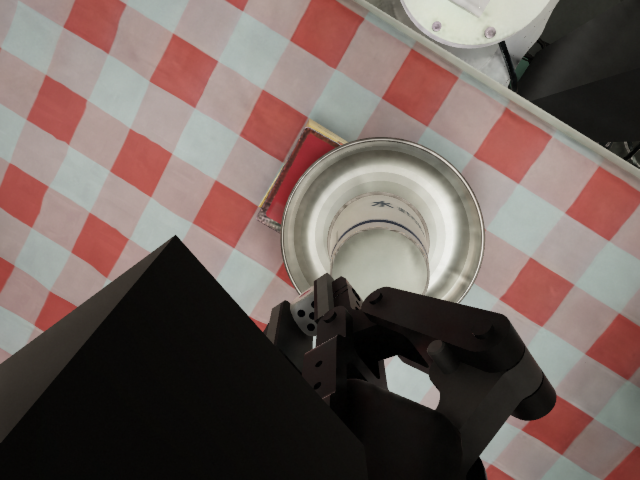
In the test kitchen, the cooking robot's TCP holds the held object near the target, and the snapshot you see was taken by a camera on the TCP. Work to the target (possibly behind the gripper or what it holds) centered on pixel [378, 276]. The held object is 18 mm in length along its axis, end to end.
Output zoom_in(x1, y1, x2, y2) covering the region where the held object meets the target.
zoom_in(70, 80, 450, 460)
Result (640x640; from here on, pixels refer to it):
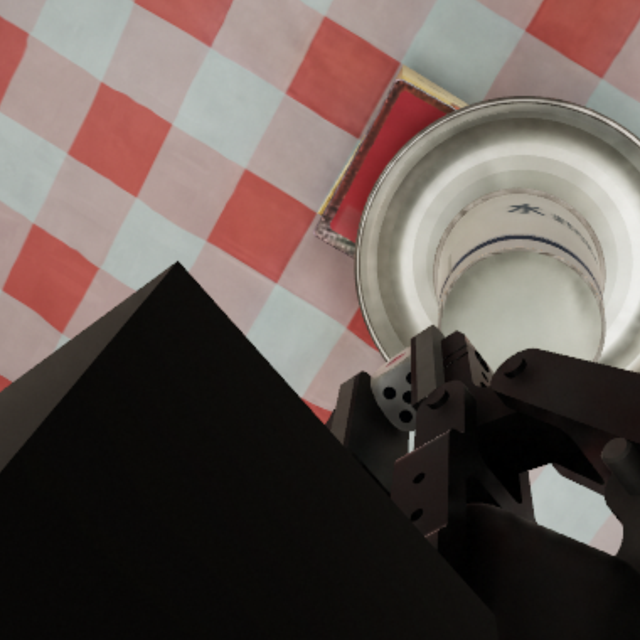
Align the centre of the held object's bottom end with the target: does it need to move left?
No
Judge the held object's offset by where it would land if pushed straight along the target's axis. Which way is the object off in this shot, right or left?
It's off to the left.
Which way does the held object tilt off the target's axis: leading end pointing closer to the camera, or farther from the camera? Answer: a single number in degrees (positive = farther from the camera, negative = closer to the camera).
1
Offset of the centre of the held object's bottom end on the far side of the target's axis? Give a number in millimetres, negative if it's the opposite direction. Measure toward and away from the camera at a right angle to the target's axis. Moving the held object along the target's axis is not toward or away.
9.6
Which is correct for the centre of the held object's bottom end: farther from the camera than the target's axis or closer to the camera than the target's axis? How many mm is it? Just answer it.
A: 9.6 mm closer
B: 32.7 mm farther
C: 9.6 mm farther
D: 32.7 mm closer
C
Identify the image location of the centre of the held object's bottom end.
[419, 376]
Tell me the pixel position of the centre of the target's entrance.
[519, 330]
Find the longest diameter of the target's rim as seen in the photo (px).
161 px
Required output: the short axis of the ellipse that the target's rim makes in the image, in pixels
154 px
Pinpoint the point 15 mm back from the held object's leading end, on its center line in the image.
[410, 394]
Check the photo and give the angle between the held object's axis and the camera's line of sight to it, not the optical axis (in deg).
20 degrees
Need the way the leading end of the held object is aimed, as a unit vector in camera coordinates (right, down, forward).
[0.14, -0.17, 0.98]
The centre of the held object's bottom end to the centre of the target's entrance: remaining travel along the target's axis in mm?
30.9 mm
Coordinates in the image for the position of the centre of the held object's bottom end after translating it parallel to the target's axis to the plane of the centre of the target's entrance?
[430, 344]
